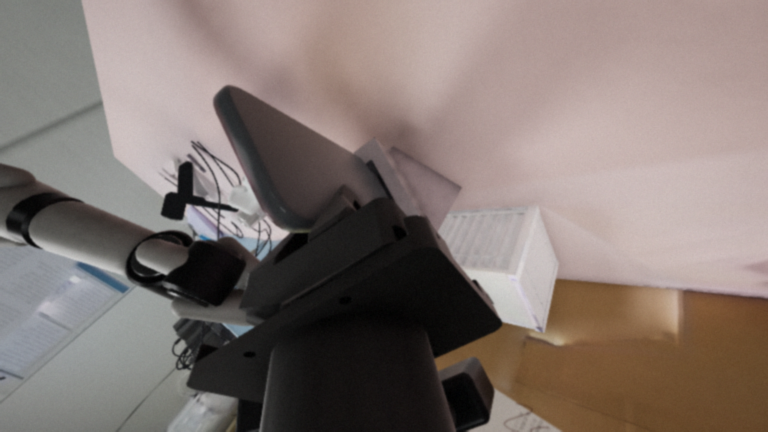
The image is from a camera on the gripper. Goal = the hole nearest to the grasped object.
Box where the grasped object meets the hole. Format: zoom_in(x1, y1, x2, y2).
zoom_in(180, 0, 490, 310)
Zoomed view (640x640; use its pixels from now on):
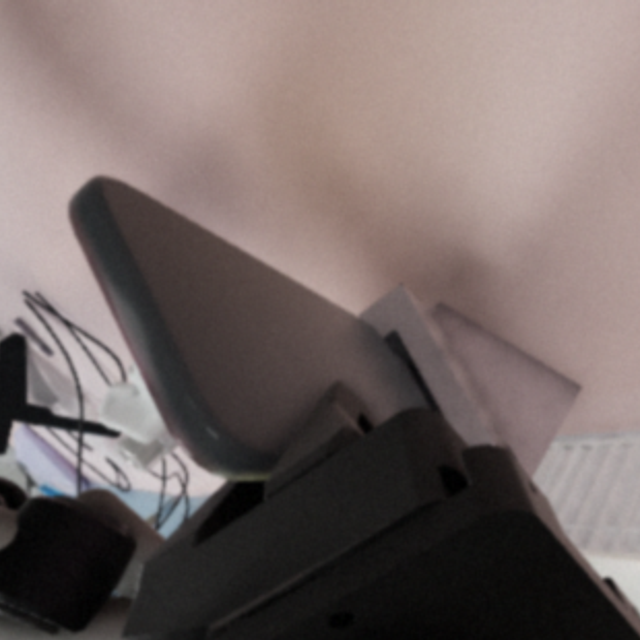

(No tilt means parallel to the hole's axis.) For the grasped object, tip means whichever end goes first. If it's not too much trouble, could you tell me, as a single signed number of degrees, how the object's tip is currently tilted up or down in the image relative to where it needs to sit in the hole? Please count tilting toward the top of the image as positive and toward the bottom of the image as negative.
+10°

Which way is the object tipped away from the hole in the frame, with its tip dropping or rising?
rising

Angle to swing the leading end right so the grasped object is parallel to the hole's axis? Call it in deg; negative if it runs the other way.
4

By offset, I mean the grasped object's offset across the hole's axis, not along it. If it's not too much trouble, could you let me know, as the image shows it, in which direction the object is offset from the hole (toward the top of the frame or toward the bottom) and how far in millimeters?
Toward the bottom of the frame, 3 mm

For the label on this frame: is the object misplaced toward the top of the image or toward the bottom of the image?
Bottom
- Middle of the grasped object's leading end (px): (408, 398)
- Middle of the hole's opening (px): (419, 395)
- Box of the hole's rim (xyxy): [377, 328, 466, 469]
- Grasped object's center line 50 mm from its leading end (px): (365, 384)
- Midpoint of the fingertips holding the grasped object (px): (332, 406)
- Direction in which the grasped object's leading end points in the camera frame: [0.32, 0.03, 0.95]
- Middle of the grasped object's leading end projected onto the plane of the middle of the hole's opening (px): (413, 401)
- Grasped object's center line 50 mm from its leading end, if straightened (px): (356, 364)
